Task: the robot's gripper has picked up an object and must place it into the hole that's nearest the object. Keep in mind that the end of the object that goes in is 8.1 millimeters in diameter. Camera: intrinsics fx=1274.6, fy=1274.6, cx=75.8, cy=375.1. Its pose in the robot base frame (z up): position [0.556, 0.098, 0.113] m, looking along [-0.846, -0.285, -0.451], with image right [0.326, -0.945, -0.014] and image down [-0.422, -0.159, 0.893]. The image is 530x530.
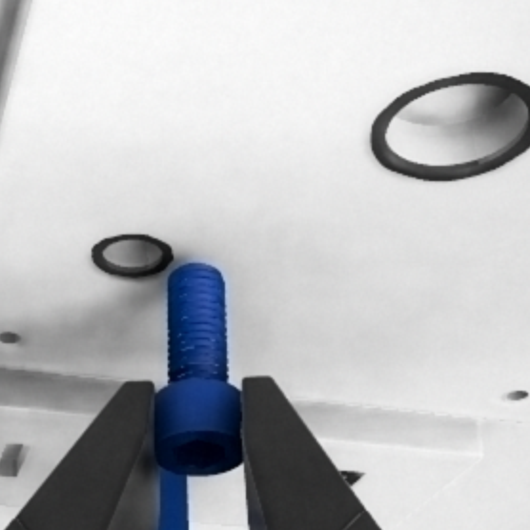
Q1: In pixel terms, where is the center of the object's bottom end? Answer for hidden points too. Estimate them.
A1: [195, 280]

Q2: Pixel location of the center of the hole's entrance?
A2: [132, 256]

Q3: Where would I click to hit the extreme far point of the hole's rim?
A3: [133, 272]

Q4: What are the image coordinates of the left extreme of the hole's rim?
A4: [101, 256]

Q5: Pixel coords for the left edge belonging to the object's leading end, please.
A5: [166, 280]

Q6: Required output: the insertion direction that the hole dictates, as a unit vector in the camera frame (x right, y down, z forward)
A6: [0.01, -0.89, 0.45]

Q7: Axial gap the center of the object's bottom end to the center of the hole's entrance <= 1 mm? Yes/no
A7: No

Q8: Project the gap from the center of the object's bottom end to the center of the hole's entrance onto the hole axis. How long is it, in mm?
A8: 4.8 mm

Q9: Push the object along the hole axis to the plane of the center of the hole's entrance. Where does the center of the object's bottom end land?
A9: [194, 251]

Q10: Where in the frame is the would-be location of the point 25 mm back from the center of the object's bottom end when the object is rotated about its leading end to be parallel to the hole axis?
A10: [201, 441]

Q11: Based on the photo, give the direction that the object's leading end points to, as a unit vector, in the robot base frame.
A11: [-0.09, -0.05, -0.99]

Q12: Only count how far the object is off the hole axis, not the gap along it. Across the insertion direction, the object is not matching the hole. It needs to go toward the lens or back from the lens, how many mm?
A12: Back from the lens, 0.8 mm.

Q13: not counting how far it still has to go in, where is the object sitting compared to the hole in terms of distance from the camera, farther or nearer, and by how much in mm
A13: nearer, 0.8 mm

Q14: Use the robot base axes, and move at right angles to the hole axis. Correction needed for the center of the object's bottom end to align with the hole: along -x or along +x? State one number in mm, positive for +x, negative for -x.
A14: -4.3

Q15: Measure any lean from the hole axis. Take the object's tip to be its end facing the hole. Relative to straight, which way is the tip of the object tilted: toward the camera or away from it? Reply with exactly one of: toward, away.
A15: away

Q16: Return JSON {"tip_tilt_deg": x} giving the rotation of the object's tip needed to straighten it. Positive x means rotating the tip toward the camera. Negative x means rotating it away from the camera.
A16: {"tip_tilt_deg": 6}

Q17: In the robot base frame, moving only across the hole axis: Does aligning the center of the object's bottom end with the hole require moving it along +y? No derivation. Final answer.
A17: Yes

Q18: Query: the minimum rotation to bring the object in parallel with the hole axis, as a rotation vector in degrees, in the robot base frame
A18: [3, -5, 0]

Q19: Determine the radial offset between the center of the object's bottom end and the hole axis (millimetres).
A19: 9.1 mm
